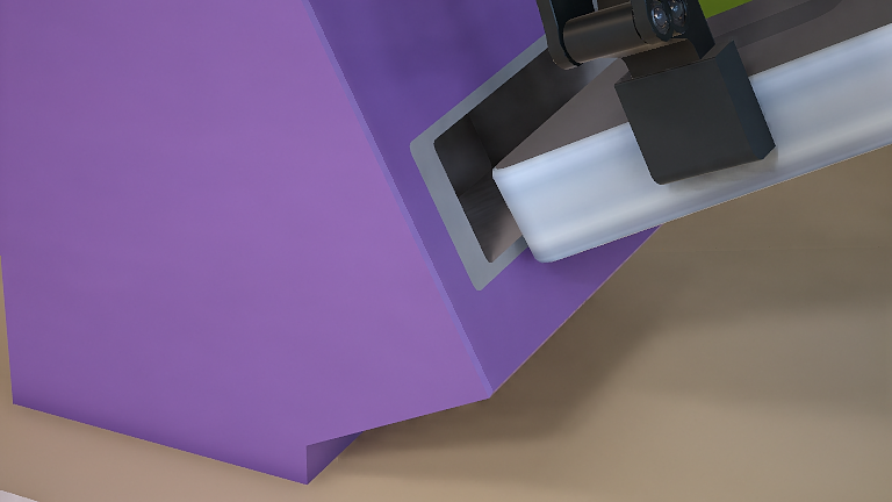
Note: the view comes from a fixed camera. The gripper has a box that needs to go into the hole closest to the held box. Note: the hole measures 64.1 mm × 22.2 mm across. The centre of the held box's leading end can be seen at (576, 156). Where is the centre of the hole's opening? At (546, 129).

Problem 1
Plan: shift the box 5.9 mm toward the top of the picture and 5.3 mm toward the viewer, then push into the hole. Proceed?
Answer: Not yet. Swing the box's tail end 3° toward the bottom of the picture, pivoting on its leading end. Then make that move, and guide it straight in.

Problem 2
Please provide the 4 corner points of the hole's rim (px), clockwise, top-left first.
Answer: (431, 142), (598, 6), (648, 118), (489, 265)

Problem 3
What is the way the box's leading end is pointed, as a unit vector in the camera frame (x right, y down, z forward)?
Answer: [-0.77, 0.28, 0.58]

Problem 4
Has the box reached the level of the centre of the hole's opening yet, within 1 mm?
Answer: yes

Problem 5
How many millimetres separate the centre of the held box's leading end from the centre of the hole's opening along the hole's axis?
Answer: 0.9 mm

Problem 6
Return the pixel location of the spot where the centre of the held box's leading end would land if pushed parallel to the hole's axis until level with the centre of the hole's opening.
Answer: (572, 157)

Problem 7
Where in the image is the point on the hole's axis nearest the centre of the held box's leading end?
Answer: (550, 128)
